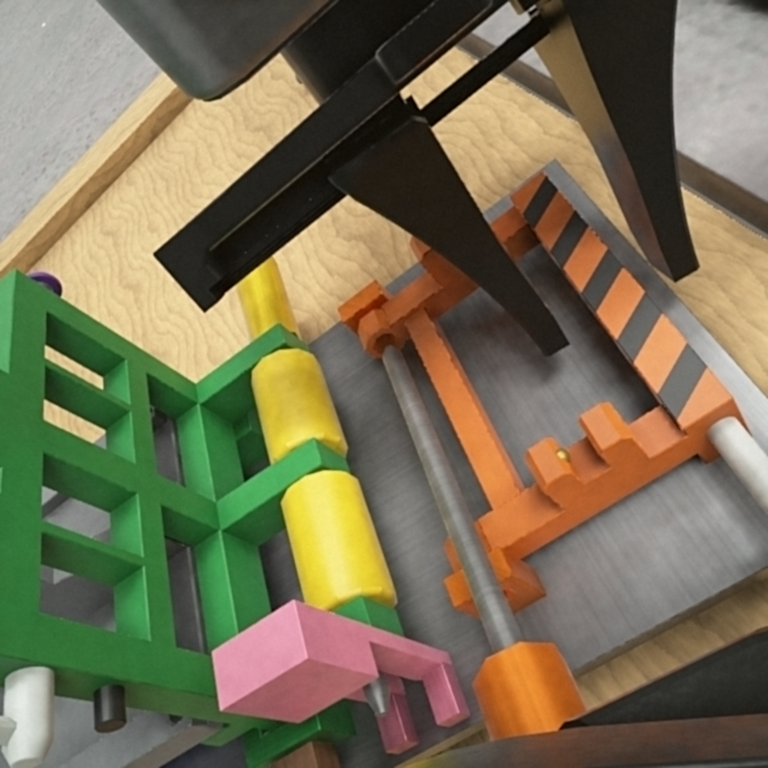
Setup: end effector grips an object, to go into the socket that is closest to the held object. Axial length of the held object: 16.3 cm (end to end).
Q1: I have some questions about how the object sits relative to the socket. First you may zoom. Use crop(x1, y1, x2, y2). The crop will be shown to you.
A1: crop(330, 300, 450, 420)
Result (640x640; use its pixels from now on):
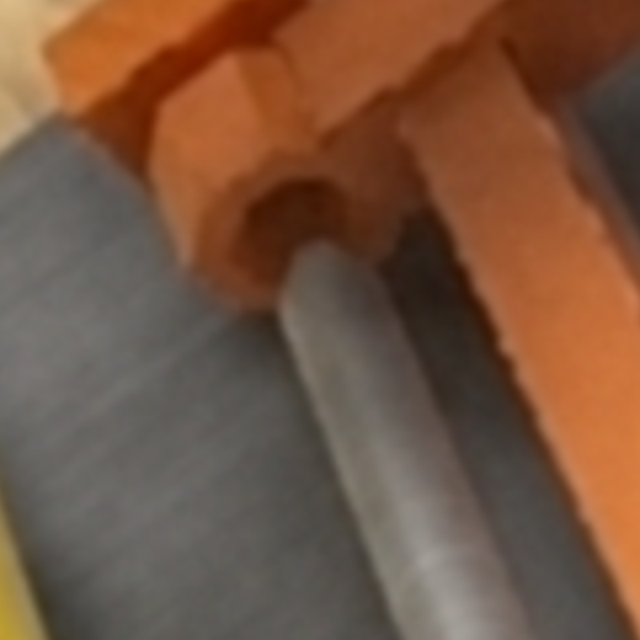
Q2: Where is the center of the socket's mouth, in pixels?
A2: [298, 230]
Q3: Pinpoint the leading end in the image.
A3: [315, 258]
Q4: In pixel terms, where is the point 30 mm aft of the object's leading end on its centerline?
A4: [431, 547]
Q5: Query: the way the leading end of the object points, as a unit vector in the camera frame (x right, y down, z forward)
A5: [-0.19, -0.54, 0.82]
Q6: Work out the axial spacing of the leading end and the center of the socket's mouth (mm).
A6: 4.8 mm
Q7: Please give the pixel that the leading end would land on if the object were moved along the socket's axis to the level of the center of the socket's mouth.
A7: [291, 203]
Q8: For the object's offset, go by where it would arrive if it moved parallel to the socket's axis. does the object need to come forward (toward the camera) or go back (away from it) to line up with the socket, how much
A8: back, 2.3 mm
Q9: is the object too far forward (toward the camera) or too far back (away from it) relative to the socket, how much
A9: too far forward, 2.3 mm
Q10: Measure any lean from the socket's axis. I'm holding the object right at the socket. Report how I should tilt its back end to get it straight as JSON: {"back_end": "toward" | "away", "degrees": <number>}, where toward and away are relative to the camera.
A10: {"back_end": "away", "degrees": 15}
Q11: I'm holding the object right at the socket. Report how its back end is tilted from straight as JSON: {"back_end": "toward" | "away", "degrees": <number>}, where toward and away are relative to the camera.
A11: {"back_end": "toward", "degrees": 15}
